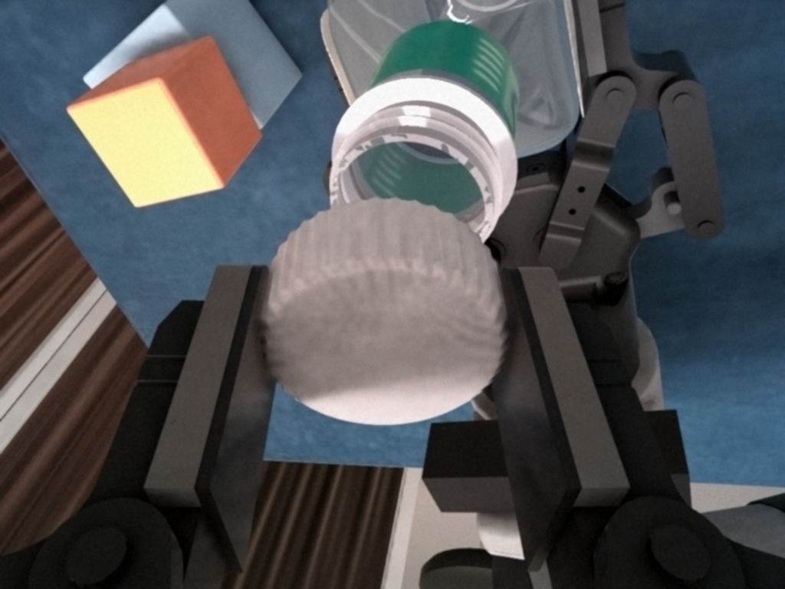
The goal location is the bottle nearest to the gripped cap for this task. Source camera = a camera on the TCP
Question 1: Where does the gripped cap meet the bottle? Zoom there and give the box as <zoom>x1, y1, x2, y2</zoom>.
<zoom>170, 10, 620, 460</zoom>
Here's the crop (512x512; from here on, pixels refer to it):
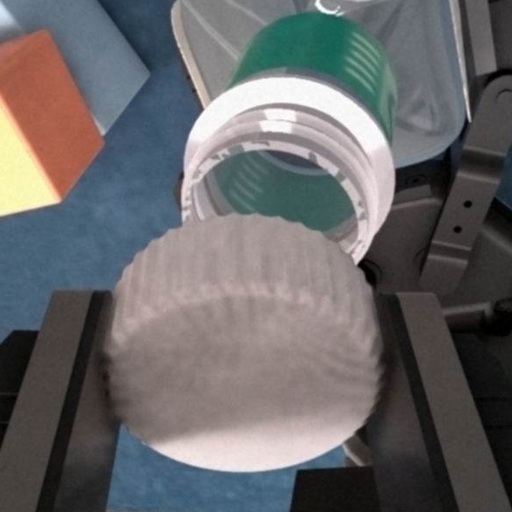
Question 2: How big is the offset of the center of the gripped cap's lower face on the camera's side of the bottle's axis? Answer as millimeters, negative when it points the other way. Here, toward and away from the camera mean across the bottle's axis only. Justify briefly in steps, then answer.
Leading end at x=243, y=320, bottle at x=272, y=228
Gap along the axis ≈ 19.8 mm
Pushed straight on, it lands at x=267, y=240
Its miss has a component of 13.2 px farther from the camera
Scale that way ≈ 5.03 px/mm
Offset = 13.2 / 5.03 = 2.6 mm
So: -2.6
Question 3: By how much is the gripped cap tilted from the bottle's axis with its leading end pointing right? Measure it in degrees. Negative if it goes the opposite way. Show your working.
Leading end at x=243, y=320
10 mm back along its center line: x=243, y=372
If it were straight, that would be at x=228, y=371
The difference has a component of 15.0 px right
At about 7.65 px/mm, that's 15.0 / 7.65 = 2.0 mm
Its tail end leans asin(2.0 / 10) = 12° that way, so its leading end points left
So: -12
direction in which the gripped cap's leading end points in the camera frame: [-0.01, -0.68, 0.73]
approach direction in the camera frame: [0.19, -0.67, 0.72]
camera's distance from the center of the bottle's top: 10.6 cm
